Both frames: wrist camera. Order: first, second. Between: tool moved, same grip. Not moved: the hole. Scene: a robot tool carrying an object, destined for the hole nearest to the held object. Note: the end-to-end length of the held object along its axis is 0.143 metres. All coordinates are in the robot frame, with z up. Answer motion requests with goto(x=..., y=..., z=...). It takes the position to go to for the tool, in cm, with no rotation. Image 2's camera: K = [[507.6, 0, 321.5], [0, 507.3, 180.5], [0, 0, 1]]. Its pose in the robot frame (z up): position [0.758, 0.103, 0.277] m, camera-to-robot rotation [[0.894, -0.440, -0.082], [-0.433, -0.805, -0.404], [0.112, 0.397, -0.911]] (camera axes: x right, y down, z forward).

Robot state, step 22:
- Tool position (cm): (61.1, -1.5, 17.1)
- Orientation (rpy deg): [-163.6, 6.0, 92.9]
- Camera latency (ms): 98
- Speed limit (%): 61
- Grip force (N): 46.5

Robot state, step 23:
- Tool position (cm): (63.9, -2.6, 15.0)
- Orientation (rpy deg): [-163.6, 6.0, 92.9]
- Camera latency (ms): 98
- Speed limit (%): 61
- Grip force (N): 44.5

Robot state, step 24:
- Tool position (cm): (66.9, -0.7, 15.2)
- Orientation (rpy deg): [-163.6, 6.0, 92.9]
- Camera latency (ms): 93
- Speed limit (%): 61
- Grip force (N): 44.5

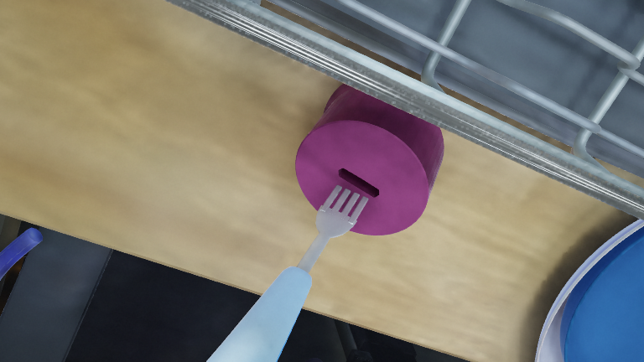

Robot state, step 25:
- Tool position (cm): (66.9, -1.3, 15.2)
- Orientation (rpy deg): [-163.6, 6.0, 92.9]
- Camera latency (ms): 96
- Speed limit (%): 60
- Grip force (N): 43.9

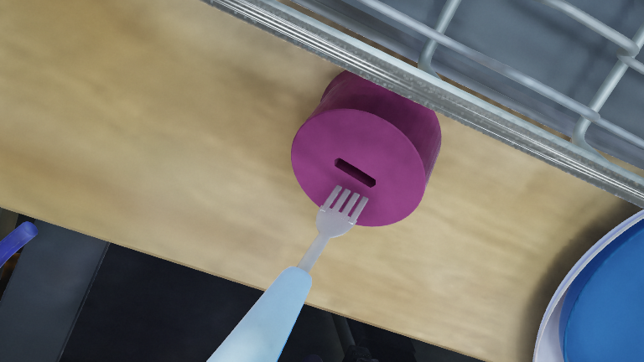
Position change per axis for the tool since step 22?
(5.8, 0.2, -1.9)
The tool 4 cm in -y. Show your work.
Now at (66.9, -1.3, 15.2)
Move by (0.0, -4.0, 0.0)
x: 66.9 + 0.0 = 66.9
y: -1.3 - 4.0 = -5.3
z: 15.2 + 0.0 = 15.2
Answer: goto(x=66.9, y=-5.3, z=15.2)
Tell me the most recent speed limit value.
60%
